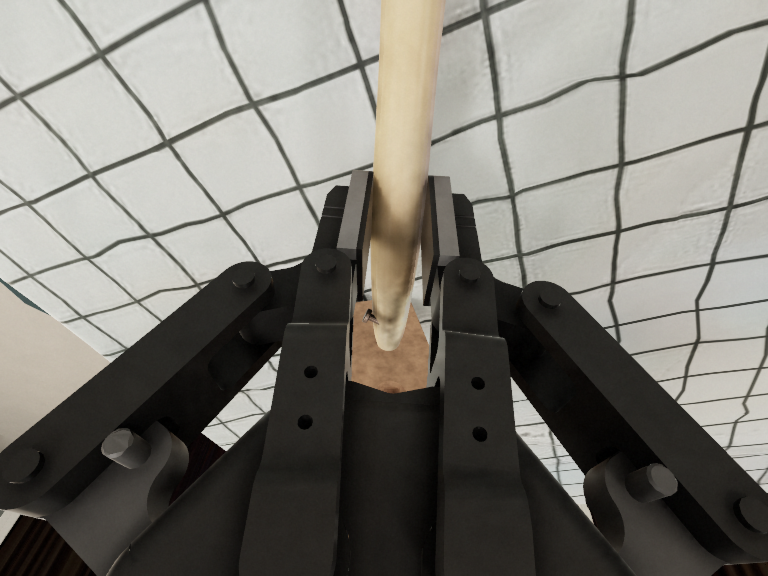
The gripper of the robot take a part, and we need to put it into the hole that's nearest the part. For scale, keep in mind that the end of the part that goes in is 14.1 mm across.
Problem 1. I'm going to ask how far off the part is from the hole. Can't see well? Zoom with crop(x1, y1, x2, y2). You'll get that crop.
crop(290, 260, 510, 480)
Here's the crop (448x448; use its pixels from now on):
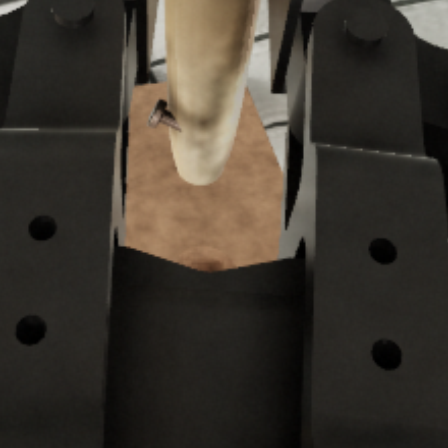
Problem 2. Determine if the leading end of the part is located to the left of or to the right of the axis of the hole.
left
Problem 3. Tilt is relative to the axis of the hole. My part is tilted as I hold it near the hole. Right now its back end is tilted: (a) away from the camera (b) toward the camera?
a
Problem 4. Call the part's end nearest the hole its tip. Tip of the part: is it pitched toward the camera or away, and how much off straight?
Toward, 3.8°
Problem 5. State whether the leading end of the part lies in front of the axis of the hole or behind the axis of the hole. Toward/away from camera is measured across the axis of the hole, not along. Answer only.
behind
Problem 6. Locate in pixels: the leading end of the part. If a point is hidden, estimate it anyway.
(199,167)
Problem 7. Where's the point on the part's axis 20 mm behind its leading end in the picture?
(204,101)
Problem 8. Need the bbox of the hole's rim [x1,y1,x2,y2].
[167, 246, 237, 309]
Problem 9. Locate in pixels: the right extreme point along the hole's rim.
(237,280)
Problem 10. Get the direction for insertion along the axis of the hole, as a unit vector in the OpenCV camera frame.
[-0.05, 0.72, 0.69]
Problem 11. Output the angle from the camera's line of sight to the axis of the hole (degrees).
30.9°
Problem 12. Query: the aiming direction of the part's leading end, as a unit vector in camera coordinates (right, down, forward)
[-0.04, 0.77, 0.64]
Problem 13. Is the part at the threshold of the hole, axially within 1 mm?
no
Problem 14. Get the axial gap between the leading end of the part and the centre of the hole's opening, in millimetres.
30.3 mm
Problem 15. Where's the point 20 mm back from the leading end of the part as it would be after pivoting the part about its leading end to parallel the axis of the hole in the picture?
(205,105)
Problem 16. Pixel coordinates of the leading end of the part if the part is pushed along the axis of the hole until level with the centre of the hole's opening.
(192,244)
